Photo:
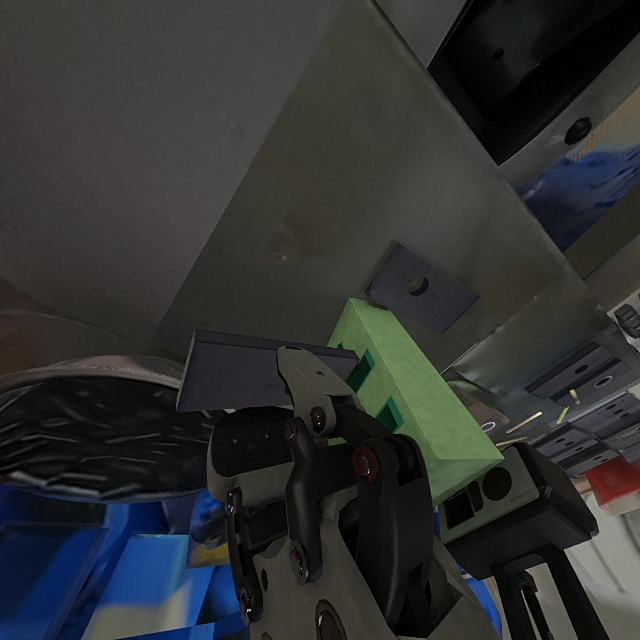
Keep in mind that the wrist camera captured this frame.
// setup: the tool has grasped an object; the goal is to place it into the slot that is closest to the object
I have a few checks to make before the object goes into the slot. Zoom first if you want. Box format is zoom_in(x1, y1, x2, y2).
zoom_in(140, 220, 440, 520)
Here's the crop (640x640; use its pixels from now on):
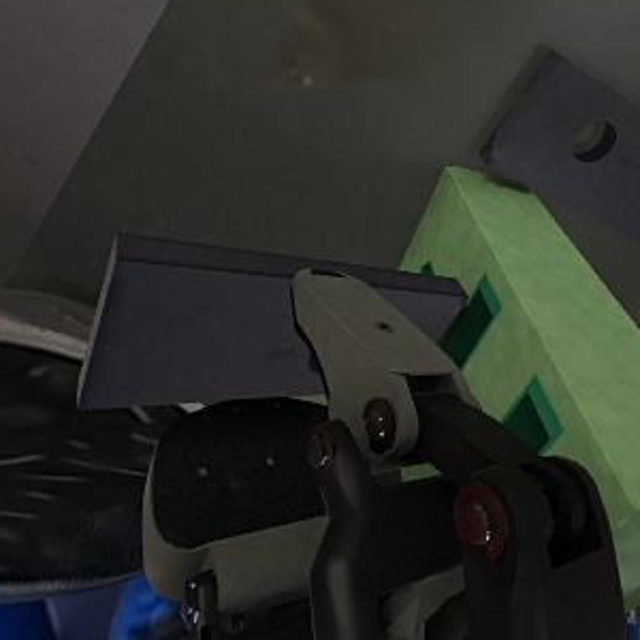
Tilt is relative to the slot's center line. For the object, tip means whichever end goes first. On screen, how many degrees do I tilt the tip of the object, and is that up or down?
5°, down
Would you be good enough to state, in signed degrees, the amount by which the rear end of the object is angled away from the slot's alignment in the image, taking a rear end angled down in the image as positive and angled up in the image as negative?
+5°
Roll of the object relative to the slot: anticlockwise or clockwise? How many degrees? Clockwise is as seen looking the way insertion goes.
0°
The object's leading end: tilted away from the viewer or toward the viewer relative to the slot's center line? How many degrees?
away, 15°
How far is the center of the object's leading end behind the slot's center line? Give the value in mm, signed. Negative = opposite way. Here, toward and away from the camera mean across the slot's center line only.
4.5
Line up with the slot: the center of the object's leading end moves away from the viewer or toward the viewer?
toward
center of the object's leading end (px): [428, 336]
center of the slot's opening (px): [452, 356]
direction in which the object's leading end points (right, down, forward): [0.82, 0.14, 0.56]
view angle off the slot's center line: 62°
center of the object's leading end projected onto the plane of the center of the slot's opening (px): [447, 338]
